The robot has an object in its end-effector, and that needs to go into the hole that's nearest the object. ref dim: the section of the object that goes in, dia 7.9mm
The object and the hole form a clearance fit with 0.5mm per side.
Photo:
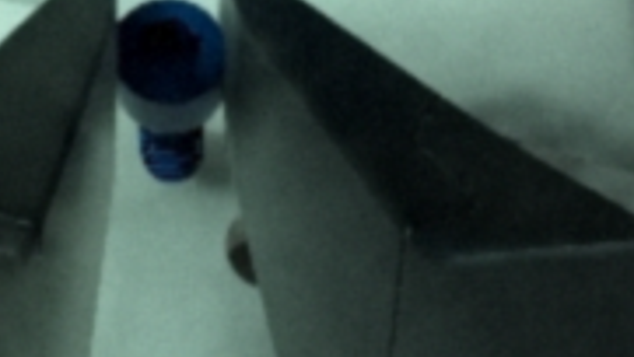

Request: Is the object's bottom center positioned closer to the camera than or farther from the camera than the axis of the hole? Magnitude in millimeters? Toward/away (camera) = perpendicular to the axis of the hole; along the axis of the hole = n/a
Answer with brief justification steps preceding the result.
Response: Bottom at (171, 151), hole at (263, 246)
Gap along the axis ≈ 6.8 mm
Pushed straight in, it lands at (171, 170)
Its miss has a component of 57.0 px farther from the camera
Scale that way ≈ 8.09 px/mm
Offset = 57.0 / 8.09 = 7.0 mm
Answer: 7.0 mm farther

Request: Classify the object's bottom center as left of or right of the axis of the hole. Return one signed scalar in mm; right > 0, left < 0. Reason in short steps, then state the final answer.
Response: Bottom at (171, 151), hole at (263, 246)
Gap along the axis ≈ 6.8 mm
Pushed straight in, it lands at (171, 170)
Its miss has a component of 101.0 px left
Scale that way ≈ 7.95 px/mm
Offset = 101.0 / 7.95 = 12.7 mm
Answer: -12.7

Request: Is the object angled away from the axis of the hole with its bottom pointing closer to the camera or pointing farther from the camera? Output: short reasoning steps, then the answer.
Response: If it were straight, the object would be seen about 20° from end-on
It's seen about 22° from end-on
Its upper end leans 22 - 20 = 2° farther from the camera, so its bottom points closer to the camera
Answer: closer

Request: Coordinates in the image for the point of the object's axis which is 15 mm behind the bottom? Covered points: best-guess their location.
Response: (170, 100)

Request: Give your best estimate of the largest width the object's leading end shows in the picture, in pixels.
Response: 64

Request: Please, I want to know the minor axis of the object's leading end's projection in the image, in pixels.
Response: 61

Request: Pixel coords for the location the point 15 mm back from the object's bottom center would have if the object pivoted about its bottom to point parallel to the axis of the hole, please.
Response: (172, 104)

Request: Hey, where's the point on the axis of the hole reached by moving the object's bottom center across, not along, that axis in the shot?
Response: (267, 230)
